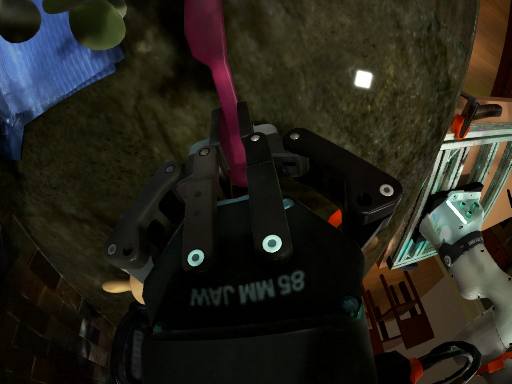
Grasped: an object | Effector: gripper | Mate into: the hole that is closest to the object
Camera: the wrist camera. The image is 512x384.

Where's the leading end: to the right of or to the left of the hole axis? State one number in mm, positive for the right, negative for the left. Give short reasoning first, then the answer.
Leading end at (247, 186), hole at (235, 189)
Gap along the axis ≈ 3.6 mm
Pushed straight in, it lands at (247, 189)
Its miss has a component of 11.9 px to the right
Scale that way ≈ 1.24 px/mm
Offset = 11.9 / 1.24 = 9.6 mm
Answer: +9.6
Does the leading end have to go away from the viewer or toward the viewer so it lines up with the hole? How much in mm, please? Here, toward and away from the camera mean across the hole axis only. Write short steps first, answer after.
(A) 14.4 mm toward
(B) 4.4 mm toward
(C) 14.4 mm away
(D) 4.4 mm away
Leading end at (247, 186), hole at (235, 189)
Gap along the axis ≈ 3.6 mm
Pushed straight in, it lands at (247, 189)
Its miss has a component of 3.4 px toward the viewer
Scale that way ≈ 0.77 px/mm
Offset = 3.4 / 0.77 = 4.4 mm
Answer: D
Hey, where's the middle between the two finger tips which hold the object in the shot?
(233, 117)
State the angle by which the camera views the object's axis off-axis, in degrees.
51 degrees
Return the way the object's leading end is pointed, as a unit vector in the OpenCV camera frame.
[0.16, 0.74, 0.65]
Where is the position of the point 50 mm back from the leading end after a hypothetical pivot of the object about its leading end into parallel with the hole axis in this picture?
(234, 129)
